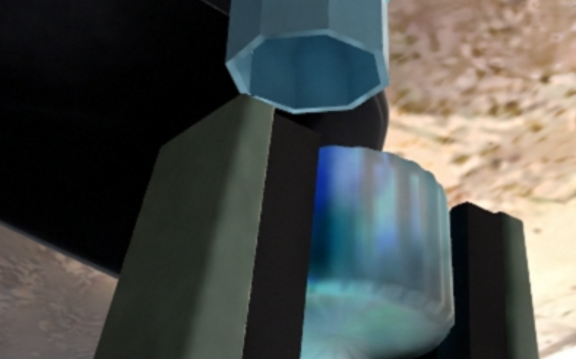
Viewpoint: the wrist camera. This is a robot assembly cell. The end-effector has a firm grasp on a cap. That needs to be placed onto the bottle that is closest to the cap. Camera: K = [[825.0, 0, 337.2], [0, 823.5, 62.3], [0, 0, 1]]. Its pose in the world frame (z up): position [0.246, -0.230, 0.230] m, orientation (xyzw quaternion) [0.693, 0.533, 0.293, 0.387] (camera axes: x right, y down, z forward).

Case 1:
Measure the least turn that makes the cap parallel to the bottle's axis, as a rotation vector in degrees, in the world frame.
[1, 6, 0]
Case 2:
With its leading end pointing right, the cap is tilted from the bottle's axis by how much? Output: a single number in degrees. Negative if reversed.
1
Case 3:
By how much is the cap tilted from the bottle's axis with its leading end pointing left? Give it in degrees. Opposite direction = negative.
-1
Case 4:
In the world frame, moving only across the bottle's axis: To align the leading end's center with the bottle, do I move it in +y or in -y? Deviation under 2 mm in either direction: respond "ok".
-y
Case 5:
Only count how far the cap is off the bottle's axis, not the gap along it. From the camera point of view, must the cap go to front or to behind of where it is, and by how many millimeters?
To front, 1.4 mm
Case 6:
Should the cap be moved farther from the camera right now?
No
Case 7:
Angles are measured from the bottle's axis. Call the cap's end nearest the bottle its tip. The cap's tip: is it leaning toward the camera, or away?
away
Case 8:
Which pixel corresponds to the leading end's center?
(339, 201)
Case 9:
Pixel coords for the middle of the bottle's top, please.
(309, 74)
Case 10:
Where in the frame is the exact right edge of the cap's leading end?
(446, 204)
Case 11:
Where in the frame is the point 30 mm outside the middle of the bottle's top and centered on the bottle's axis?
(303, 257)
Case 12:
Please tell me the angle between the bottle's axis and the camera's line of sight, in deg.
59°
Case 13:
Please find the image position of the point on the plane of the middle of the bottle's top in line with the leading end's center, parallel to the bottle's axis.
(340, 79)
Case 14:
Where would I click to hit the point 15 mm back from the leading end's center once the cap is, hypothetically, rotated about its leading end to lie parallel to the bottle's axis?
(338, 303)
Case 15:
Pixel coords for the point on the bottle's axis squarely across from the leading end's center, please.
(305, 197)
